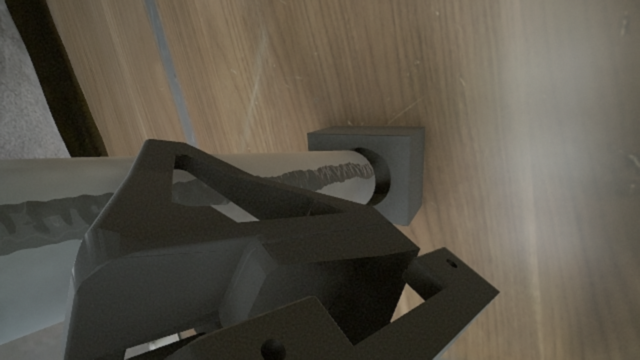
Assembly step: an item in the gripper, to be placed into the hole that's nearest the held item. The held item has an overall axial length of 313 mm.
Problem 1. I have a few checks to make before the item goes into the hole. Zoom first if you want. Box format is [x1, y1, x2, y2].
[140, 70, 430, 360]
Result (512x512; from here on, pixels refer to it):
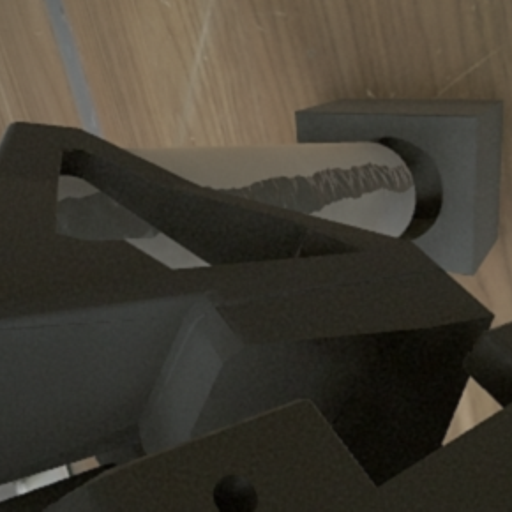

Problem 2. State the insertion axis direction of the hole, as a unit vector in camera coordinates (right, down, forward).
[0.50, -0.28, 0.82]

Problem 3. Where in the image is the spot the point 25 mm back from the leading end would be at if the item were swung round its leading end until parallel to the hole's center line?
(339, 212)

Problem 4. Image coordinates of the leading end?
(366, 195)

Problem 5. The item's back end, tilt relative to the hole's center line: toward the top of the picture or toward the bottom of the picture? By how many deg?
10° up

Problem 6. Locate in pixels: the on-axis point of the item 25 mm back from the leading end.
(336, 201)

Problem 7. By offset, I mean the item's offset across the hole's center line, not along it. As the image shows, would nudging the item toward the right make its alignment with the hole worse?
No

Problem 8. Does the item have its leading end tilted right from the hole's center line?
Yes

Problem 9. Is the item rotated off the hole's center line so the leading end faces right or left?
Right

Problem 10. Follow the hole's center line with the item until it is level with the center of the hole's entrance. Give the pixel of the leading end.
(371, 192)

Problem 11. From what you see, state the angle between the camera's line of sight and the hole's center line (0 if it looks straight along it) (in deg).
28

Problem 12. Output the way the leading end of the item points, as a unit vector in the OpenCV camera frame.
[0.55, -0.09, 0.83]

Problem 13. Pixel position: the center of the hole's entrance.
(388, 190)
